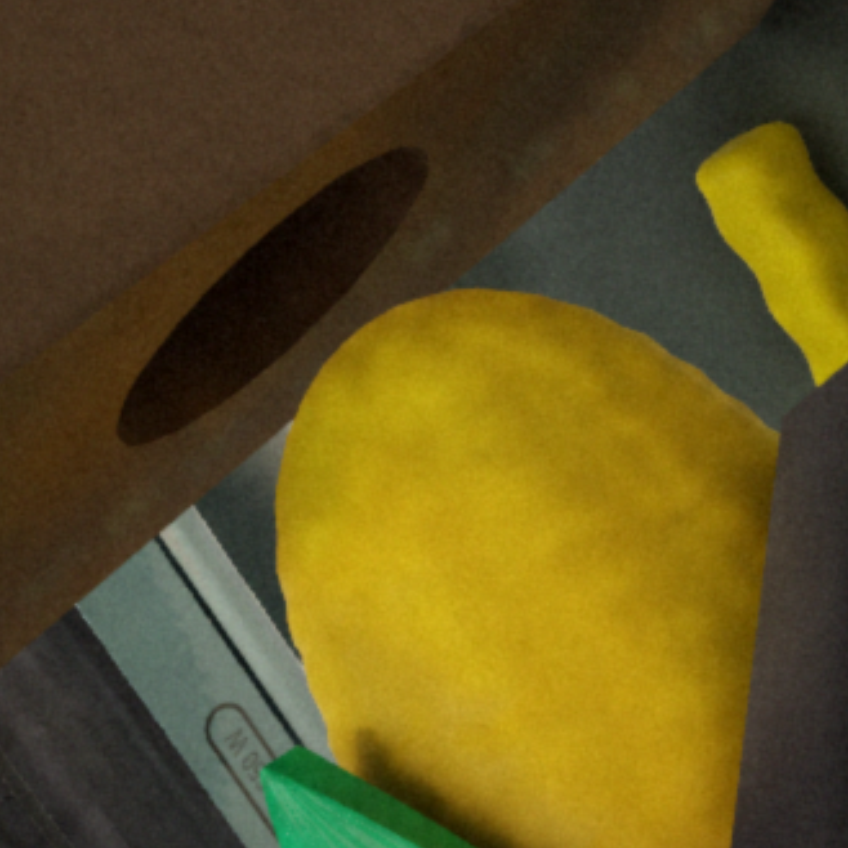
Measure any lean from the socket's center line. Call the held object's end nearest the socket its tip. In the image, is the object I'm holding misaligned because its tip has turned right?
Yes

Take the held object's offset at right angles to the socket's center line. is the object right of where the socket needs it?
yes

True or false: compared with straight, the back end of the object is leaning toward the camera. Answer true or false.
true

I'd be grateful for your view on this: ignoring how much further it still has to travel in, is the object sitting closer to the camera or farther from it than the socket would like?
closer

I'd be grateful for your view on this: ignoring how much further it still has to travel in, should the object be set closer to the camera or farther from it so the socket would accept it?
farther

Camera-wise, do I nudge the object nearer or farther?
farther
